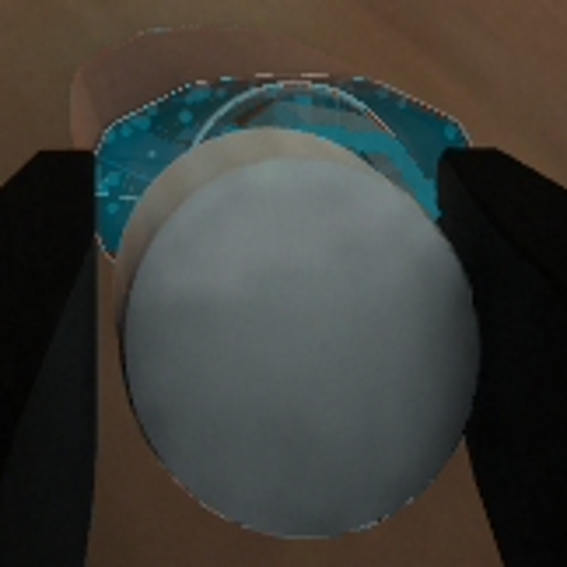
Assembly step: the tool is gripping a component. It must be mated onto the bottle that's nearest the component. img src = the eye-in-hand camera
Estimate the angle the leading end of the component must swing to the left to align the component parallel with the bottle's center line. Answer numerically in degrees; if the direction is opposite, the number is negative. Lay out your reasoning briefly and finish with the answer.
Leading end at [270, 291]
10 mm back along its center line: [286, 317]
If it were straight, that would be at [294, 329]
The difference has a component of 8.0 px to the left
At about 15.07 px/mm, that's 8.0 / 15.07 = 0.5 mm
Its tail end leans asin(0.5 / 10) = 3° that way, so its leading end points to the right
Final answer: +3

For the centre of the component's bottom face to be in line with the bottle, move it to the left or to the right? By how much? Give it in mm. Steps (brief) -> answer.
Leading end at [270, 291], bottle at [335, 240]
Gap along the axis ≈ 3.7 mm
Pushed straight on, it lands at [263, 279]
Its miss has a component of 72.5 px to the left
Scale that way ≈ 13.16 px/mm
Offset = 72.5 / 13.16 = 5.5 mm
Final answer: right, 5.5 mm

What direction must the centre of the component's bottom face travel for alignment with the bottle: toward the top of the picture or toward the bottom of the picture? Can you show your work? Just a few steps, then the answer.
Leading end at [270, 291], bottle at [335, 240]
Gap along the axis ≈ 3.7 mm
Pushed straight on, it lands at [263, 279]
Its miss has a component of 38.0 px toward the bottom of the picture
Scale that way ≈ 13.8 px/mm
Offset = 38.0 / 13.8 = 2.8 mm
Final answer: up

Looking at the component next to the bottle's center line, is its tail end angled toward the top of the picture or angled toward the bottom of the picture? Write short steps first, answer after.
Leading end at [270, 291]
10 mm back along its center line: [286, 317]
If it were straight, that would be at [294, 329]
The difference has a component of 11.3 px toward the top of the picture
At about 15.89 px/mm, that's 11.3 / 15.89 = 0.7 mm
Its tail end leans asin(0.7 / 10) = 4° that way, so its leading end points toward the bottom of the picture
Final answer: up
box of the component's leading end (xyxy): [112, 127, 429, 463]
